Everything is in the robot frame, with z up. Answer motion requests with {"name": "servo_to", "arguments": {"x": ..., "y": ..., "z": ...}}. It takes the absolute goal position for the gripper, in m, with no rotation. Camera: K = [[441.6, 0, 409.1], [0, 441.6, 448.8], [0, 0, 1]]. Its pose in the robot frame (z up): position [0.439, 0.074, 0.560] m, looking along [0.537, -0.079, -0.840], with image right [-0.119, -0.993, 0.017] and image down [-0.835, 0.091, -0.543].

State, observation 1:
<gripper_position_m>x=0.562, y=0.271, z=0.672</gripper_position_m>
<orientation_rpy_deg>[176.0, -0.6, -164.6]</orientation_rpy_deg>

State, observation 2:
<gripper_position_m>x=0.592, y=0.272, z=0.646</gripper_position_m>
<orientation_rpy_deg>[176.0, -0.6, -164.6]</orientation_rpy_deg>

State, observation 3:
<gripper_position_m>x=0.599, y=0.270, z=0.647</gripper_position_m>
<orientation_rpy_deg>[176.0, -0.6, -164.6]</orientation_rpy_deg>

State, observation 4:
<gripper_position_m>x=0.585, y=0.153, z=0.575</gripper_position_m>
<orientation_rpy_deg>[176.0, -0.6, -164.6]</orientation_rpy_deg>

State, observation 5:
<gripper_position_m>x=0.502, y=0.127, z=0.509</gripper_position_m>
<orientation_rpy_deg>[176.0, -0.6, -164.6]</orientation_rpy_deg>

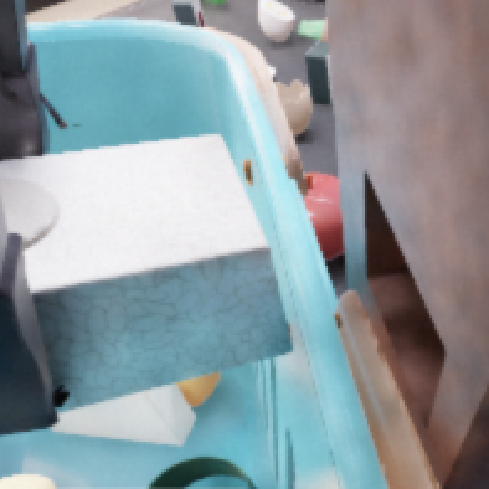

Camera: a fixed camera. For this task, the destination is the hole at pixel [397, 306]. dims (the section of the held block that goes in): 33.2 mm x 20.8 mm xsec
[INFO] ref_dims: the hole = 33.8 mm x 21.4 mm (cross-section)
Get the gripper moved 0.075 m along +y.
{"name": "servo_to", "arguments": {"x": 0.502, "y": 0.202, "z": 0.509}}

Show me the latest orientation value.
[176.0, -0.6, -164.6]
